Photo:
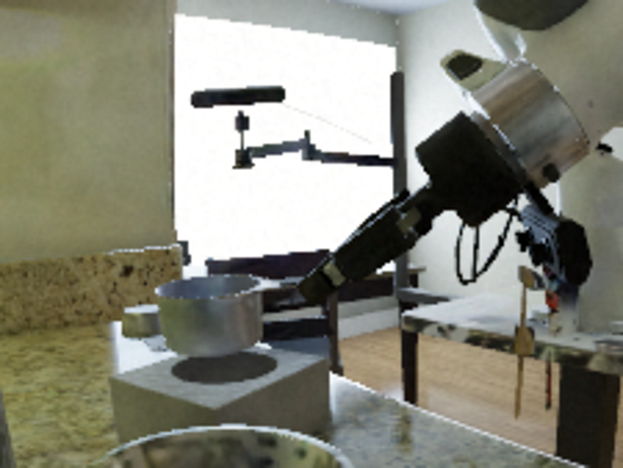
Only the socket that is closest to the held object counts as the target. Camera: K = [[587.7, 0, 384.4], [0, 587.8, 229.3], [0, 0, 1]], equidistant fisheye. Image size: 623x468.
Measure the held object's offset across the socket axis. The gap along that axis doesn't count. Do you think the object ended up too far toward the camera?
No
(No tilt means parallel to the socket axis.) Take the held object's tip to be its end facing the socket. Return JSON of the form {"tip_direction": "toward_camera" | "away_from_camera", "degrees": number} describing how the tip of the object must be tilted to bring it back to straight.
{"tip_direction": "toward_camera", "degrees": 3}
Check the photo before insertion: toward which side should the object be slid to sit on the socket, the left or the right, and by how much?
The right, 6.3 mm
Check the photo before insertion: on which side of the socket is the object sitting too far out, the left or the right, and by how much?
The left, 6.3 mm
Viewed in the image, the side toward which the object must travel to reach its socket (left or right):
Right
